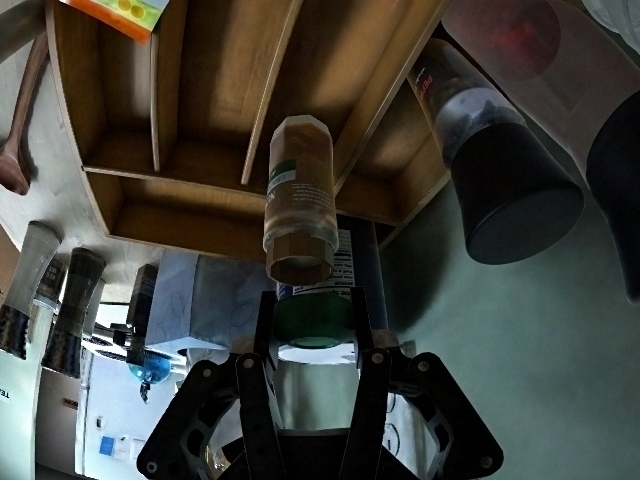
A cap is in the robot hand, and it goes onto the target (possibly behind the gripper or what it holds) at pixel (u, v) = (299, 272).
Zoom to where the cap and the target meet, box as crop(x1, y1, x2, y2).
crop(240, 240, 400, 400)
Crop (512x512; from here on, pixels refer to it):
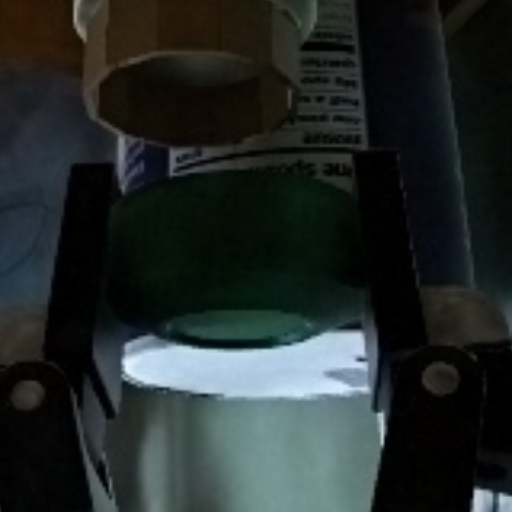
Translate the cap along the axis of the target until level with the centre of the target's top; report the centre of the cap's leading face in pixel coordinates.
(234, 126)
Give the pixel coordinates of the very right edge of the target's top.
(302, 103)
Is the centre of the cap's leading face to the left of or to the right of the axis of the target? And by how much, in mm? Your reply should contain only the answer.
right, 7.1 mm
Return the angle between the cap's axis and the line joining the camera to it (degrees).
69 deg
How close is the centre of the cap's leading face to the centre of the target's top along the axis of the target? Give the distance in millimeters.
16.7 mm
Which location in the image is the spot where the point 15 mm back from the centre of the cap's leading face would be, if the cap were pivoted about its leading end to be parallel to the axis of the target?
(238, 310)
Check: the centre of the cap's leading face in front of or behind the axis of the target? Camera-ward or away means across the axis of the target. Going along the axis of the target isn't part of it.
behind
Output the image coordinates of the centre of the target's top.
(191, 104)
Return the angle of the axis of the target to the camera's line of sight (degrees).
63 deg
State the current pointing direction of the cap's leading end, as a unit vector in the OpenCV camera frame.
[-0.02, -0.82, 0.57]
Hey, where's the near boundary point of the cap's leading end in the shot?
(239, 168)
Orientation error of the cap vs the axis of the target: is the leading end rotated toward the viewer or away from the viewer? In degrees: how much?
away, 1 deg
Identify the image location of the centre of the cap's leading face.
(236, 220)
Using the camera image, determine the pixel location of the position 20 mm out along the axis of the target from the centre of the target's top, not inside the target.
(191, 222)
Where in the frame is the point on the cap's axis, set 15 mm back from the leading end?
(238, 309)
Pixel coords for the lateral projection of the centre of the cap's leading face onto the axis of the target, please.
(191, 201)
